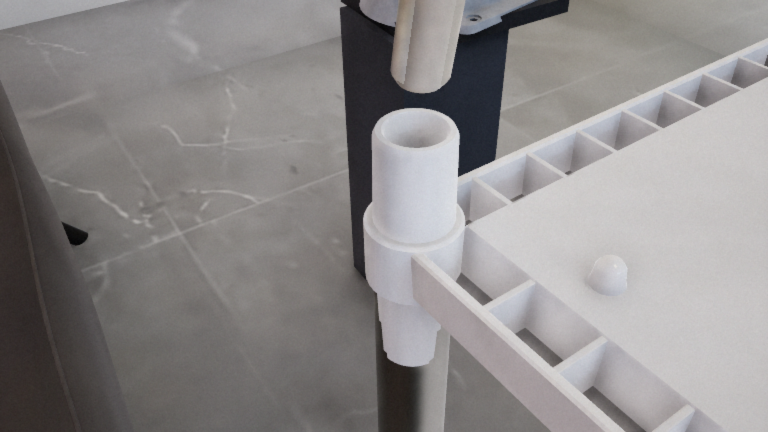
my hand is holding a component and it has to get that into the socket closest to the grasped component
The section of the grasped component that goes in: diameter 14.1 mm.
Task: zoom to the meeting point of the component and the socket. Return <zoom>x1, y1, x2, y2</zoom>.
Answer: <zoom>270, 0, 510, 240</zoom>
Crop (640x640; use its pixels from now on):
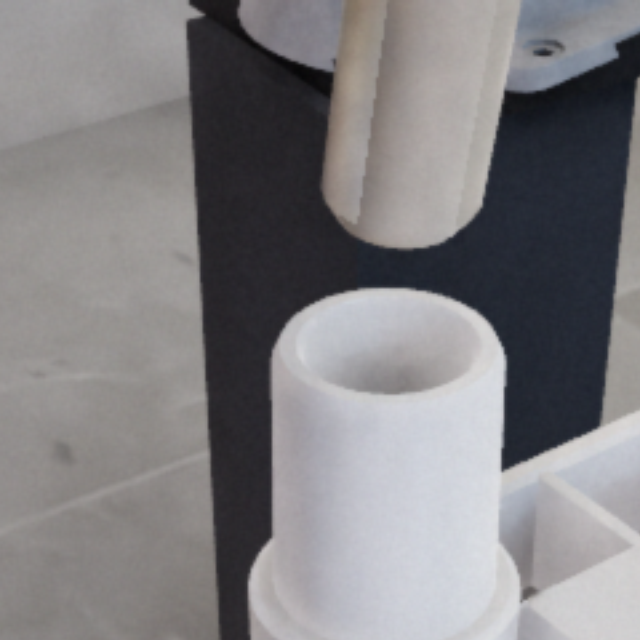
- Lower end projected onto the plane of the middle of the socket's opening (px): [391, 347]
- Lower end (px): [394, 217]
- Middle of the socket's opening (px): [388, 343]
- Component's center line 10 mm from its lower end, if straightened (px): [396, 102]
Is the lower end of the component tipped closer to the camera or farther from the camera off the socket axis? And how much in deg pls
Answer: Farther, 1°
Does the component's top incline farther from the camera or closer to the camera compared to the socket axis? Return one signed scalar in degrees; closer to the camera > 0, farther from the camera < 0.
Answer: 1
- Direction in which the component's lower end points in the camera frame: [-0.09, 0.76, 0.65]
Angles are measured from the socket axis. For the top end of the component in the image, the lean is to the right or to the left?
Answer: right
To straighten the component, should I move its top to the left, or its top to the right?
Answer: Top to the left
